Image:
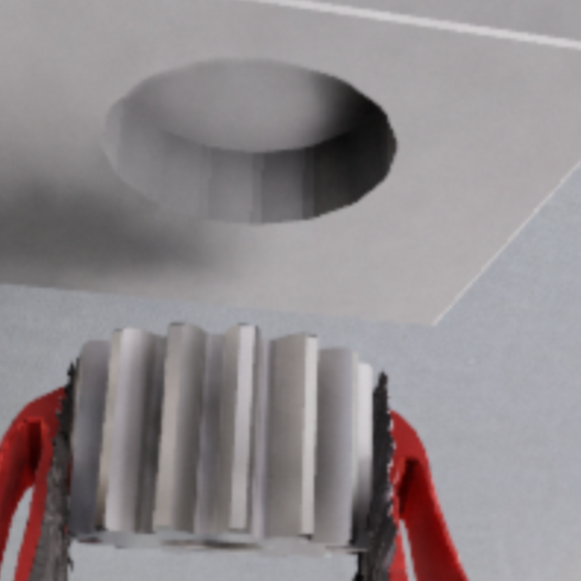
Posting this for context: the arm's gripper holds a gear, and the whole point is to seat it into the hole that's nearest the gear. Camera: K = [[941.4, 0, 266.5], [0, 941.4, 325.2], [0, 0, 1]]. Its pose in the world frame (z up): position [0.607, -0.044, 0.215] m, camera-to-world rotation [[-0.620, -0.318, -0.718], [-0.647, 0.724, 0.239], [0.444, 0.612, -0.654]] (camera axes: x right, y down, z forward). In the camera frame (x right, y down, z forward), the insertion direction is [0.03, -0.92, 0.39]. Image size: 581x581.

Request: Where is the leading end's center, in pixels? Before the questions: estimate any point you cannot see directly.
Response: [224, 365]

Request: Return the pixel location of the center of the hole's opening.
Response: [249, 153]

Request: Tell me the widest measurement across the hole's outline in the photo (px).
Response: 293

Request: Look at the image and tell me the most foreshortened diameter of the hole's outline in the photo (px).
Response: 164

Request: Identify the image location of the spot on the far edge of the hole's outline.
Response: [245, 224]

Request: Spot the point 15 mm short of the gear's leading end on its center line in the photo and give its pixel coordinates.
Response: [219, 469]

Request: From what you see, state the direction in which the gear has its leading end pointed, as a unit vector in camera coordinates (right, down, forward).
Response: [0.04, -0.95, 0.30]

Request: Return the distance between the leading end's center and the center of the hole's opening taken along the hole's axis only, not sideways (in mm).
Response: 34.7

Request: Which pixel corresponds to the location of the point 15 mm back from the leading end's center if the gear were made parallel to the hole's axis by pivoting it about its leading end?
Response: [220, 467]

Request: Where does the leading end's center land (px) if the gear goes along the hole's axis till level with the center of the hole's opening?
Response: [234, 161]

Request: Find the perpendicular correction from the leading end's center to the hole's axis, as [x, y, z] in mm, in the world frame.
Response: [0.4, -2.7, 2.0]

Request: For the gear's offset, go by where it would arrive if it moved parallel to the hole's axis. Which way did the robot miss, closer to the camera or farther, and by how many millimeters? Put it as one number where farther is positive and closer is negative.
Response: +2.5 mm

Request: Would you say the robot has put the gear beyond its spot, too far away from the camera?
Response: Yes

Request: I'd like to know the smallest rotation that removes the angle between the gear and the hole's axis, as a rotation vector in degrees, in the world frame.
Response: [4, 3, -2]

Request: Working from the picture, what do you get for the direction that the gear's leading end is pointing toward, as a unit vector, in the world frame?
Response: [0.06, -0.64, -0.76]

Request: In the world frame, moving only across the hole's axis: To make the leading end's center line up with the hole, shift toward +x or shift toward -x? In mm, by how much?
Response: 0.4 mm +x

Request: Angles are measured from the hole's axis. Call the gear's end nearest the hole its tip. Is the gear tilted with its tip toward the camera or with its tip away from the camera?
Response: It's tilted 5° with its tip toward the camera.

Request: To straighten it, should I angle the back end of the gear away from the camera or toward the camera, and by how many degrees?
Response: Toward the camera, 5 degrees
